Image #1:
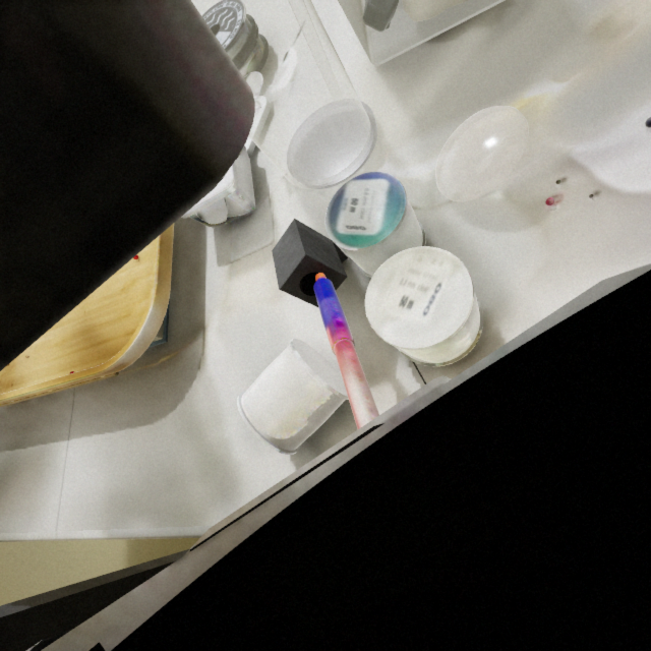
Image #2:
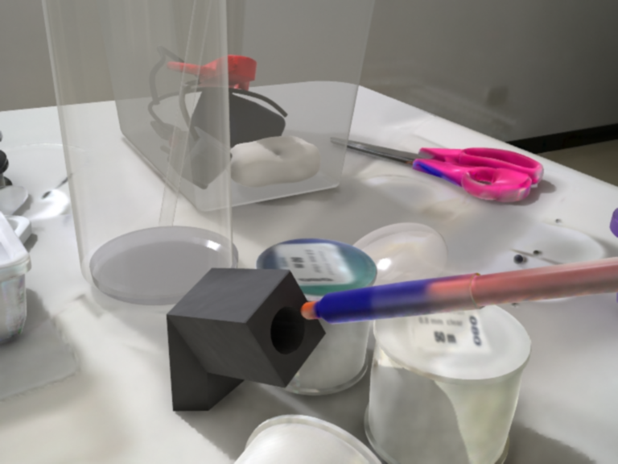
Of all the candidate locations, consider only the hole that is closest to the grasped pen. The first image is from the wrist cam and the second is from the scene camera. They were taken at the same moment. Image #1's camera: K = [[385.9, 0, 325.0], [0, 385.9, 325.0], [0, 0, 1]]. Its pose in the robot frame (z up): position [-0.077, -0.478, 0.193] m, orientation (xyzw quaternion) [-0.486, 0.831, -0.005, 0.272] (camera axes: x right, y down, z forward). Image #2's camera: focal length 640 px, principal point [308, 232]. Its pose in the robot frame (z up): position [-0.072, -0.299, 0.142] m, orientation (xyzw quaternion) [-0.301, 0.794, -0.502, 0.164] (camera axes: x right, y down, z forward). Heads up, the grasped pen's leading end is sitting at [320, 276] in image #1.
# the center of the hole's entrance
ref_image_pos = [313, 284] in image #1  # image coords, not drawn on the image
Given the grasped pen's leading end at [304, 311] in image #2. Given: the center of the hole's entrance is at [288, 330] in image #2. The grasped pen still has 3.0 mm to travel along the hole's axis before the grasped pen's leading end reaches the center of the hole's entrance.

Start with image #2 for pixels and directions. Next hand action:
Swing the grasped pen's back end 8° toward the bottom of the picture, pivoting on its leading end. Shift the grasped pen 6.6 mm toward the bottom of the picture and 3.8 mm nearer to the camera. Then push it straight in.
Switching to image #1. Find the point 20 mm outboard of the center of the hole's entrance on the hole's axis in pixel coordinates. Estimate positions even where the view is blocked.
[320, 306]
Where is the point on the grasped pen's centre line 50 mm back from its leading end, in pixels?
[338, 328]
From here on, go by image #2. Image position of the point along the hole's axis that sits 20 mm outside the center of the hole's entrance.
[334, 335]
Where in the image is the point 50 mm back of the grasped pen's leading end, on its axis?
[435, 296]
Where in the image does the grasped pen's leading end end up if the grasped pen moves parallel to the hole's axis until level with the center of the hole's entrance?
[298, 310]
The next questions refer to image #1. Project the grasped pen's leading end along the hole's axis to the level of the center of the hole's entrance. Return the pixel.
[319, 273]
